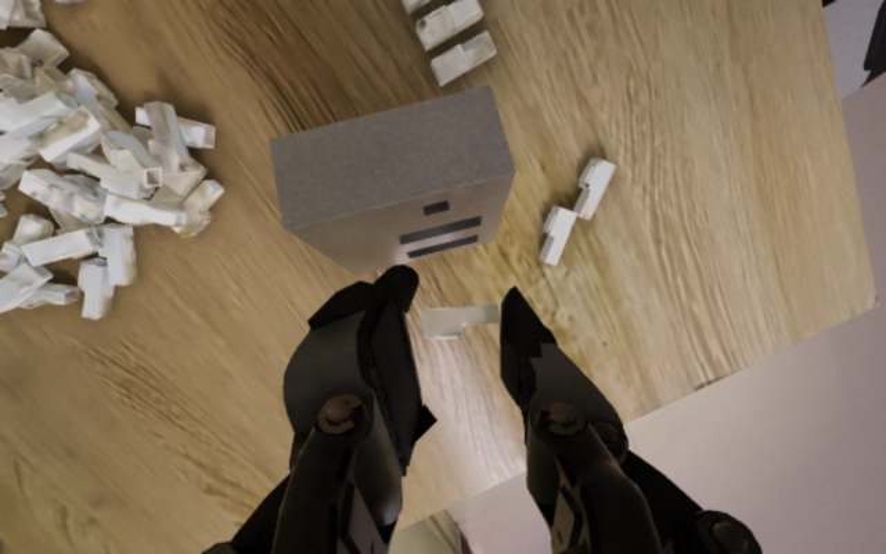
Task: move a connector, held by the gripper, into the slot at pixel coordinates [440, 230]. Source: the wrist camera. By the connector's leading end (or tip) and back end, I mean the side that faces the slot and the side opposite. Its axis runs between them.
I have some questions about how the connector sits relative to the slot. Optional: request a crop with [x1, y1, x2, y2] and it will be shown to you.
[320, 170, 500, 350]
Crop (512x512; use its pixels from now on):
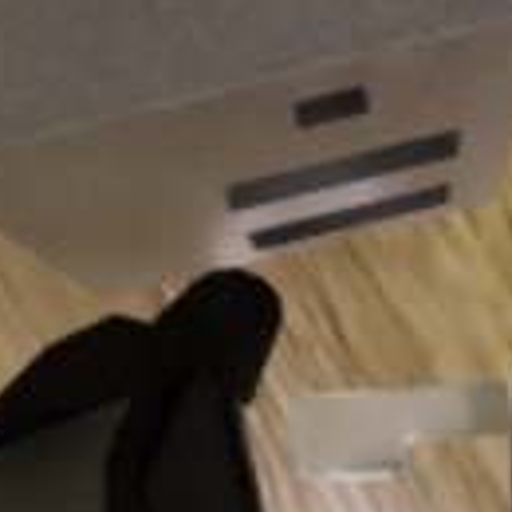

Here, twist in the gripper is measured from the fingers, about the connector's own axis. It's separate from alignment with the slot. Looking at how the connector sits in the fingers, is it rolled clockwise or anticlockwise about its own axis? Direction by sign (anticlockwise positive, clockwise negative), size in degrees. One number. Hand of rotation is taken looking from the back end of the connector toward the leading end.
-1

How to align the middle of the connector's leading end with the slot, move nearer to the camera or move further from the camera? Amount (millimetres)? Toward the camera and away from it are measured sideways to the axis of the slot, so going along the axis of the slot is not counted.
nearer, 15.3 mm

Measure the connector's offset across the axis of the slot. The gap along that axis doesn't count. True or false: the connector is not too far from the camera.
False

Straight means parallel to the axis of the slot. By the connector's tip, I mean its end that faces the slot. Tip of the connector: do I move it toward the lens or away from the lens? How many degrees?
Away from the lens, 9°

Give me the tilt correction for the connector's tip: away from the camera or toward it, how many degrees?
Away from the camera, 9°

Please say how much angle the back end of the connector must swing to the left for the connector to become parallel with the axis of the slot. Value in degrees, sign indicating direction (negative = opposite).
-9

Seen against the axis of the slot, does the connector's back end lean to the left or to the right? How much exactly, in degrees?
left, 9°

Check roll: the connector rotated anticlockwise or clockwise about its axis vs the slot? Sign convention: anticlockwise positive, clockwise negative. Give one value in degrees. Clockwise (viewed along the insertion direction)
1
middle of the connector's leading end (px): (396, 388)
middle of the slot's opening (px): (342, 171)
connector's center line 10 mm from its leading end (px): (404, 471)
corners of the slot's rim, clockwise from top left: (218, 188), (462, 127), (457, 156), (232, 212)
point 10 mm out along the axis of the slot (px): (364, 257)
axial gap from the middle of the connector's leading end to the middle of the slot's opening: 23.3 mm
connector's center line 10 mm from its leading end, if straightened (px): (417, 470)
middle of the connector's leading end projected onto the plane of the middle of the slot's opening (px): (350, 208)
